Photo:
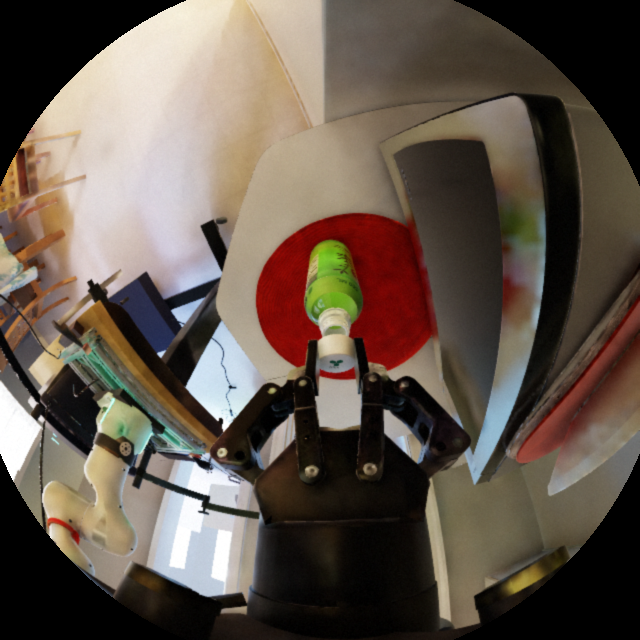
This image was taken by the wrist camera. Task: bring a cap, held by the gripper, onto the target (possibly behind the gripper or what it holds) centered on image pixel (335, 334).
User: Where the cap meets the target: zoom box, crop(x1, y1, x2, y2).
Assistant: crop(260, 280, 380, 400)
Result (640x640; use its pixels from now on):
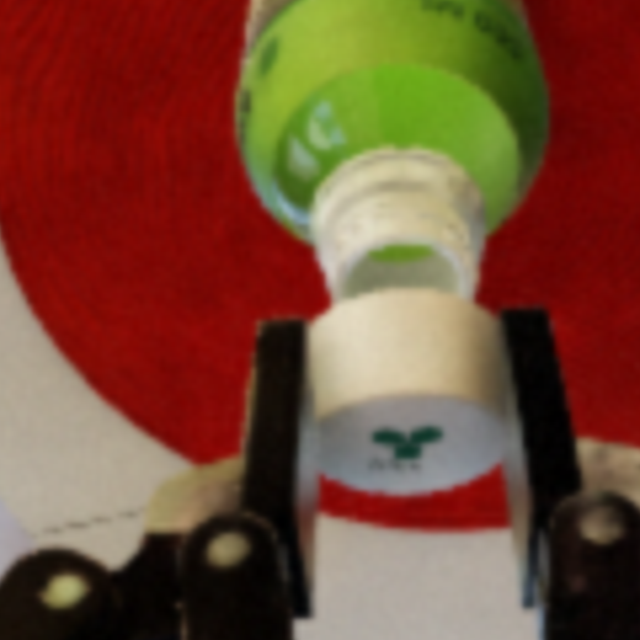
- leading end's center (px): (403, 345)
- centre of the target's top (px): (403, 292)
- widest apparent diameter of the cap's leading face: 205 px
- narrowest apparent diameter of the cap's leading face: 114 px
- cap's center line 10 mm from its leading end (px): (406, 403)
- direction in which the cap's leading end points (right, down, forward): [0.00, -0.77, 0.64]
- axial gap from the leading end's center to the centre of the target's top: 30.9 mm
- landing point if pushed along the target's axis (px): (396, 222)
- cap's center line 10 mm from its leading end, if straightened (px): (406, 391)

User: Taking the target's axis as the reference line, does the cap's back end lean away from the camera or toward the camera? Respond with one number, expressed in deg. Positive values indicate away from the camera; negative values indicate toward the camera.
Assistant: 15

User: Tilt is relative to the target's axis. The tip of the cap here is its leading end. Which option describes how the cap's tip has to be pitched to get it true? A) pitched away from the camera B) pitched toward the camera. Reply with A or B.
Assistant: A

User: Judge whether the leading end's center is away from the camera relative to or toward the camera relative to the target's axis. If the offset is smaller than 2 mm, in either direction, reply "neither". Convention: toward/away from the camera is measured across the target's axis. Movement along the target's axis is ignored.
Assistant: toward

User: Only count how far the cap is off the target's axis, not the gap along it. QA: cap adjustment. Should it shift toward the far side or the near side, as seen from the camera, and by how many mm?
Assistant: Far side, 14.7 mm
